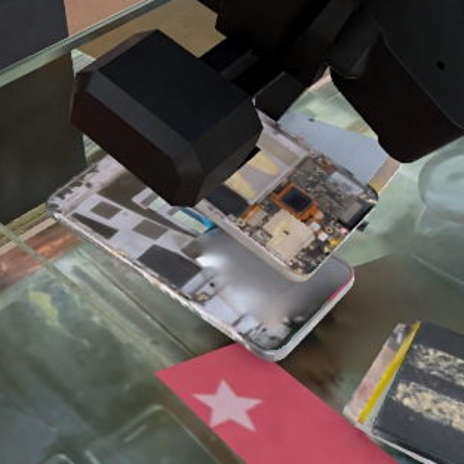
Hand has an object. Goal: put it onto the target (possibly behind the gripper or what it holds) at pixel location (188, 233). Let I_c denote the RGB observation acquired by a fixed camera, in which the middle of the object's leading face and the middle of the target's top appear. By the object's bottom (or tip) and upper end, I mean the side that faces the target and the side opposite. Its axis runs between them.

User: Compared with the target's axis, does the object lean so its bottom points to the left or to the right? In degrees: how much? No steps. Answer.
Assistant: 13 deg left
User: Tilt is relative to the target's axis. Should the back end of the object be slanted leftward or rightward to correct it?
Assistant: It should be slanted leftward.
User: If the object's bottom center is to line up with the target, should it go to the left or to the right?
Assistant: left
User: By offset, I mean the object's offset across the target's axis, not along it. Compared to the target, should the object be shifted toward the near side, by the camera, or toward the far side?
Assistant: Toward the near side, 22.0 mm.
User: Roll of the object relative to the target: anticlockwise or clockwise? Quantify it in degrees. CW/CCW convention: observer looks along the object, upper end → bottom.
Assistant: 2 deg anticlockwise
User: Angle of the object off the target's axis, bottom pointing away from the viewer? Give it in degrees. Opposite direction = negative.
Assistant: 9
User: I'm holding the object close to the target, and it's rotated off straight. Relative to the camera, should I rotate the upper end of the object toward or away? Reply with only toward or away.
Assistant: away
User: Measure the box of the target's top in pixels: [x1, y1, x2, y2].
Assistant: [36, 140, 365, 360]
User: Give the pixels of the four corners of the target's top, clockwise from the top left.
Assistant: (36, 202), (123, 140), (365, 269), (275, 360)
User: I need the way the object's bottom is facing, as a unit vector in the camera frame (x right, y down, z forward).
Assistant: [-0.07, 0.64, 0.77]
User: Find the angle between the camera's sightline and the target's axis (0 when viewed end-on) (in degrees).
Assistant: 45
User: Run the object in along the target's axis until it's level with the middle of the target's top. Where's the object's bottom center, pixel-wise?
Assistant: (220, 202)
